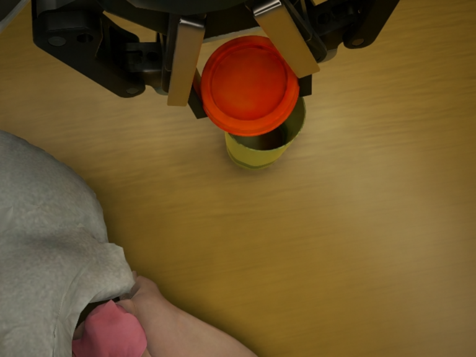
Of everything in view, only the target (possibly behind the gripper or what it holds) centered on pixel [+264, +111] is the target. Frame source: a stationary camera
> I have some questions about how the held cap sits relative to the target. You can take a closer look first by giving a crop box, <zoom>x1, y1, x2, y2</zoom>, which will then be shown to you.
<zoom>170, 0, 360, 190</zoom>
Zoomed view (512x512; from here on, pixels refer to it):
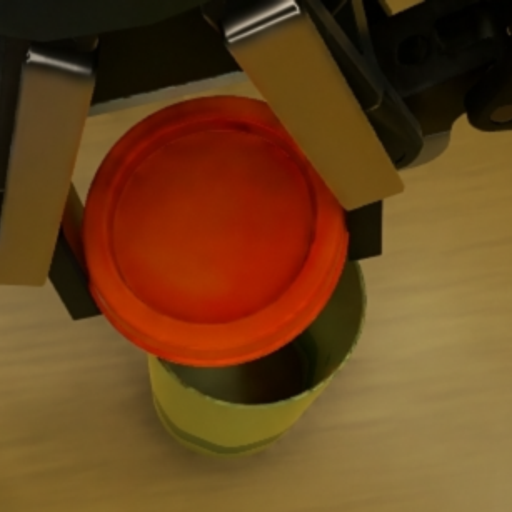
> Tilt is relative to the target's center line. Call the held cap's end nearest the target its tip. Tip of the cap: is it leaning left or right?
Right.
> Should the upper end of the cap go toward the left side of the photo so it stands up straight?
No
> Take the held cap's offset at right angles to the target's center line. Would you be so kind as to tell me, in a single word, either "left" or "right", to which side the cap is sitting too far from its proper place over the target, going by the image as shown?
left
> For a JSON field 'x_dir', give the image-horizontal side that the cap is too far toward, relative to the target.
left
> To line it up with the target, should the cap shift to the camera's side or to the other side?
the camera's side
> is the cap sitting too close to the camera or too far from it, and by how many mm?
too far from the camera, 7.9 mm
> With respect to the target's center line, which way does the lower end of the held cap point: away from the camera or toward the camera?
away
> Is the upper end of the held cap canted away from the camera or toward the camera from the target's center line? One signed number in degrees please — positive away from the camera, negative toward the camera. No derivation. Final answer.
-6
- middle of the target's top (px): (254, 299)
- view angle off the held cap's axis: 22 degrees
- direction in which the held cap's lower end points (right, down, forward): [0.11, 0.18, 0.98]
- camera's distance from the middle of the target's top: 25.6 cm
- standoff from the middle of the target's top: 1.15 cm
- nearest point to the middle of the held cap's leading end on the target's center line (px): (256, 273)
